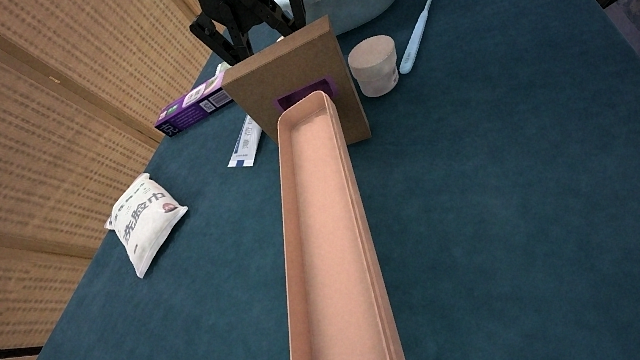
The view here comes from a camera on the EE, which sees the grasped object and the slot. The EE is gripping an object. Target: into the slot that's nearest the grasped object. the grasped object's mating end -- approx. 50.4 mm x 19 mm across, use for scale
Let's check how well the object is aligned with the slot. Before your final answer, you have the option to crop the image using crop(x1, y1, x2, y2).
crop(120, 0, 470, 350)
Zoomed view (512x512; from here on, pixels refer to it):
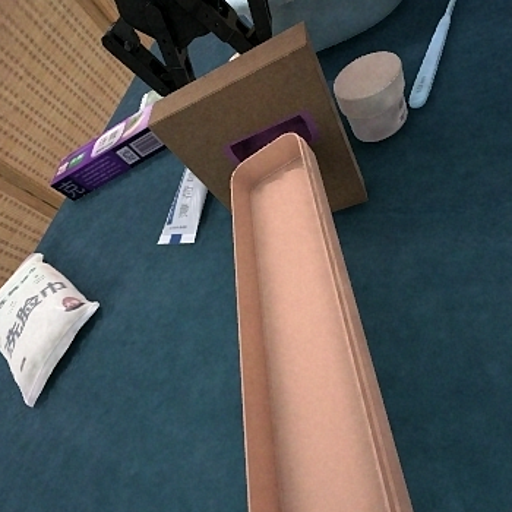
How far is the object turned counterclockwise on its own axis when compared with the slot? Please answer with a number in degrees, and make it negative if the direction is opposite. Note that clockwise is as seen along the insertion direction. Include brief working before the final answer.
Across its leading end, its midline runs from (246, 173) to (296, 140)
Matched to the slot, that would run from (243, 170) to (298, 143)
So it's rolled about 8° counterclockwise
Answer: 8
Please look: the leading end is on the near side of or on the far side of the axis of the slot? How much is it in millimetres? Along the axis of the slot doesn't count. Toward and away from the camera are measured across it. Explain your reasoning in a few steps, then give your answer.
Leading end at (270, 157), slot at (271, 143)
Gap along the axis ≈ 18.8 mm
Pushed straight in, it lands at (270, 137)
Its miss has a component of 6.0 px to the near side
Scale that way ≈ 1.34 px/mm
Offset = 6.0 / 1.34 = 4.5 mm
Answer: 4.5 mm to the near side
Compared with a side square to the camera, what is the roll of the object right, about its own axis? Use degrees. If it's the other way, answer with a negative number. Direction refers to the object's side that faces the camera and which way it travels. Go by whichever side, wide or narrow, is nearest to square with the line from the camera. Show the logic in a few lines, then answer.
Across its leading end, its midline runs from (246, 173) to (296, 140)
Square to the camera, that would run from (239, 162) to (301, 153)
So it's rolled about 29° left
Answer: -29
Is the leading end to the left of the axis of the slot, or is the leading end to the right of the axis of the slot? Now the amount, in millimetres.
0.5 mm left
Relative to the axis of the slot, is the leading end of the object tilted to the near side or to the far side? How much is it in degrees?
2° to the far side
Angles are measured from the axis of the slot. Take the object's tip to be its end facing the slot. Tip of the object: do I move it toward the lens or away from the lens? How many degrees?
Toward the lens, 2°
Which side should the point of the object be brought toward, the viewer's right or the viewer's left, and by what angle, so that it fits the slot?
The viewer's right, 5°
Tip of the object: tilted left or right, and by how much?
Left by 5°
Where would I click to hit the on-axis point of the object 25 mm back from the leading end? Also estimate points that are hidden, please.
(275, 187)
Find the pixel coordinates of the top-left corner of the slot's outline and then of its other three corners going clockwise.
(228, 146), (301, 114), (314, 139), (244, 168)
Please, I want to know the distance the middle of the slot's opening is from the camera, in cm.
22.2 cm
